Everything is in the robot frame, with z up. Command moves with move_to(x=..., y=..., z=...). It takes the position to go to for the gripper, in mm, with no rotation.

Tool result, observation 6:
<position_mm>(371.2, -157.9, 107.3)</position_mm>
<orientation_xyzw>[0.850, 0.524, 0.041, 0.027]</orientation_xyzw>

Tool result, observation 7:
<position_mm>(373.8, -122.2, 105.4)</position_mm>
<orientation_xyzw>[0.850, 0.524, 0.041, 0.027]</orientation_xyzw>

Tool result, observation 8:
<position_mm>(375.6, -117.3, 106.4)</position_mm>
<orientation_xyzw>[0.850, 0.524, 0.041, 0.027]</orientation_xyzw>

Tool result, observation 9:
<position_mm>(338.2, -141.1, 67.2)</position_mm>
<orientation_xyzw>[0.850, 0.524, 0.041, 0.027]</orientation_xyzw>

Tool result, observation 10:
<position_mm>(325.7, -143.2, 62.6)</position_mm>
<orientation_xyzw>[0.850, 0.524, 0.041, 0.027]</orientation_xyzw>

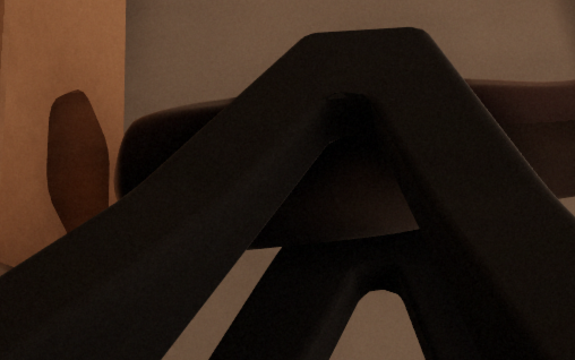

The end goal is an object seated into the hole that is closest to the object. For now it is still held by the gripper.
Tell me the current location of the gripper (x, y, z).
(325.7, -143.2, 62.6)

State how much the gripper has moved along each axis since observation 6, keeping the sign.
(-45.5, 14.7, -44.7)

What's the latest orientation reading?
[0.850, 0.524, 0.041, 0.027]
